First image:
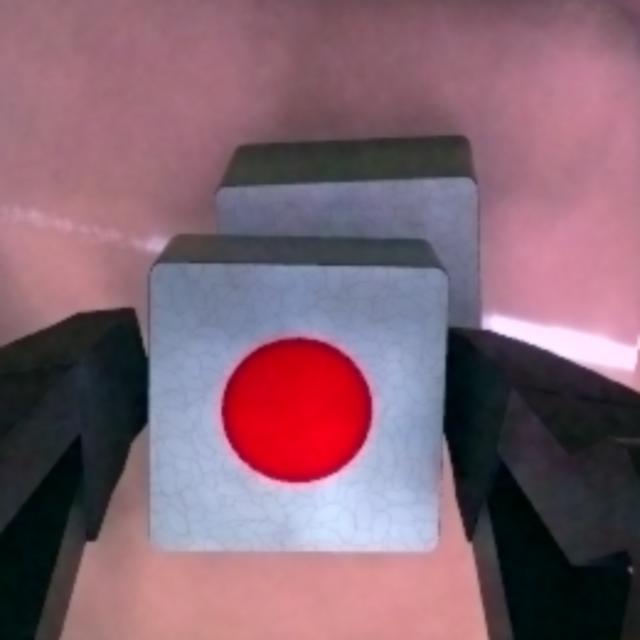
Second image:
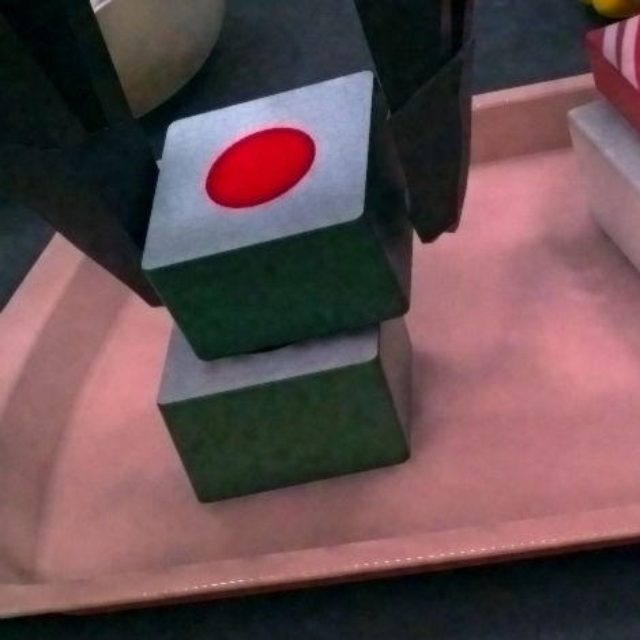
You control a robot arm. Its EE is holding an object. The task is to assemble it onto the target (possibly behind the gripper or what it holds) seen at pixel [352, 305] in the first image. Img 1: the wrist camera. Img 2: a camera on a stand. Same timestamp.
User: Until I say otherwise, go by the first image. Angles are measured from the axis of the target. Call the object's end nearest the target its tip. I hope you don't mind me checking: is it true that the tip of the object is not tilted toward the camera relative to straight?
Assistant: Yes

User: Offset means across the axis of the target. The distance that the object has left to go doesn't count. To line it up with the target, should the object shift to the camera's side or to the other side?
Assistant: the camera's side

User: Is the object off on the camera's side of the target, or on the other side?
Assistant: the other side

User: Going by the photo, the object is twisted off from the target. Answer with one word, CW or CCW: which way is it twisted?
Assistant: CW

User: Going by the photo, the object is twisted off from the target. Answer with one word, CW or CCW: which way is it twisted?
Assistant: CW

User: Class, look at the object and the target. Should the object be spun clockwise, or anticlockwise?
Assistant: anticlockwise

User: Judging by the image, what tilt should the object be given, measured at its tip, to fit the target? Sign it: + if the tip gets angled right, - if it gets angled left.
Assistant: 3°

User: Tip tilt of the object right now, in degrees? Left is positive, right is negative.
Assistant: +3°

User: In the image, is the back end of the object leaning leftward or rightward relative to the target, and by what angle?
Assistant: Rightward, 3°

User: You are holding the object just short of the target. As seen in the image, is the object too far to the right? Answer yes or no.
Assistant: No

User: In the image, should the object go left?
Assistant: No
